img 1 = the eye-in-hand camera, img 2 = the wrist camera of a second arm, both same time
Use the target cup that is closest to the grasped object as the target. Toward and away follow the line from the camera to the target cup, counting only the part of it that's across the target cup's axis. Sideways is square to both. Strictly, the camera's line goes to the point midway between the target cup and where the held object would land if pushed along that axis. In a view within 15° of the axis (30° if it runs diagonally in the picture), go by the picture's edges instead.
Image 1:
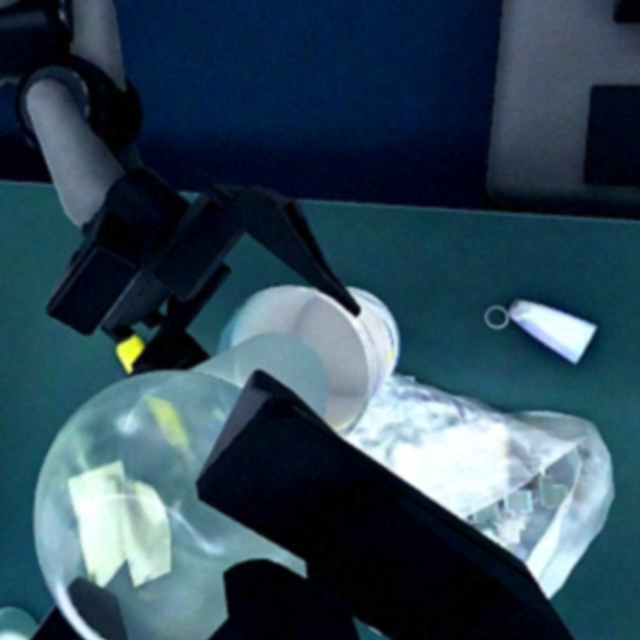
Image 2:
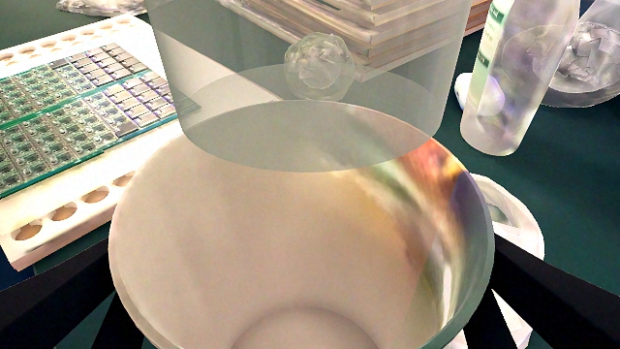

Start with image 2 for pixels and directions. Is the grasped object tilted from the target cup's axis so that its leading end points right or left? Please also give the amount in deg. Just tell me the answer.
Right, 1 degree
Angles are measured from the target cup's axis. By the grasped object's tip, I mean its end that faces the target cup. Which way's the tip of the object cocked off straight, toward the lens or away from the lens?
Toward
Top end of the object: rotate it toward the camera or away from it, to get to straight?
Toward
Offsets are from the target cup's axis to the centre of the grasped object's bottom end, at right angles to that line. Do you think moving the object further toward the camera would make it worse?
No
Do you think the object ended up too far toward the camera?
No
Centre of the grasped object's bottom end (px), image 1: (275, 385)
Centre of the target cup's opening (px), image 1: (289, 369)
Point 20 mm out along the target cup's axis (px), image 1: (276, 376)
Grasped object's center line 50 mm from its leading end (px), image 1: (249, 419)
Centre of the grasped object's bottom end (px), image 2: (310, 103)
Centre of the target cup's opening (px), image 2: (303, 198)
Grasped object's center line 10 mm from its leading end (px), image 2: (309, 54)
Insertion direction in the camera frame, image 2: [0.00, 0.74, 0.67]
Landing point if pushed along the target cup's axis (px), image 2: (310, 189)
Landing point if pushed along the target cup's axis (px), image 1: (291, 376)
